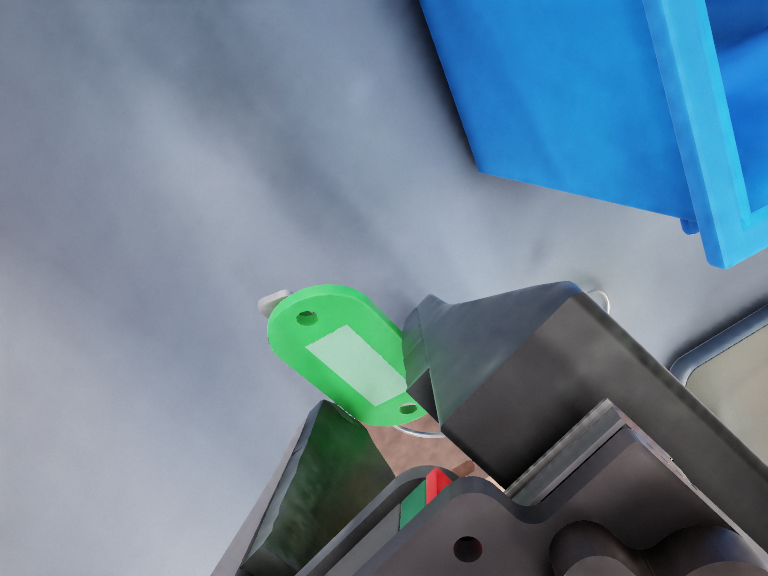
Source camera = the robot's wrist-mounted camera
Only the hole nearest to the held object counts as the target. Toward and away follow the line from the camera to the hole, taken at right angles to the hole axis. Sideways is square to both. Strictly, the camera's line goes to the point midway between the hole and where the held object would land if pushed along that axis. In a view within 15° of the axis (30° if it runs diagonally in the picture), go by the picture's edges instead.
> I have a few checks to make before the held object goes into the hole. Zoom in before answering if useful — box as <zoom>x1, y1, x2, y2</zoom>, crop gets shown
<zoom>160, 190, 510, 540</zoom>
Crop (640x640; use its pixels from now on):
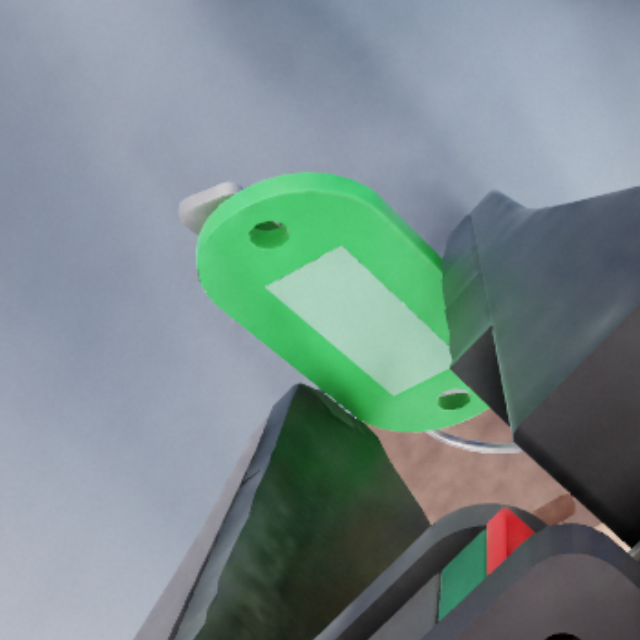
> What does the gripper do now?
Roll the held object 24 deg anticlockwise, as seen from its tail end. Move the held object 10 mm toward the bottom of the picture and 3 mm away from the viewer. Then push it straight in.
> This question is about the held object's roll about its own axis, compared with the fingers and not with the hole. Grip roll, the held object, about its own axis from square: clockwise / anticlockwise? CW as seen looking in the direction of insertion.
Clockwise
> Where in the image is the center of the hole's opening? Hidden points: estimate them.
x=511, y=538
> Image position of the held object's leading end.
x=519, y=449
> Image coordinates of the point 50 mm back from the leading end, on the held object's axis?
x=289, y=259
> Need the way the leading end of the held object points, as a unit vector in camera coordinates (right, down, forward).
[0.54, 0.54, 0.65]
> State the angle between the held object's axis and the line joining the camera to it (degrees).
39 deg
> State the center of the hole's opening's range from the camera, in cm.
19.3 cm
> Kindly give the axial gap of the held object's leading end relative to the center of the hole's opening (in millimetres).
14 mm
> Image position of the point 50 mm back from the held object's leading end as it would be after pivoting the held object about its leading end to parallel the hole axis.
x=299, y=252
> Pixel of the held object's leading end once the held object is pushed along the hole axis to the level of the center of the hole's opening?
x=567, y=492
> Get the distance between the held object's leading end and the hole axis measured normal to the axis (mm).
10 mm
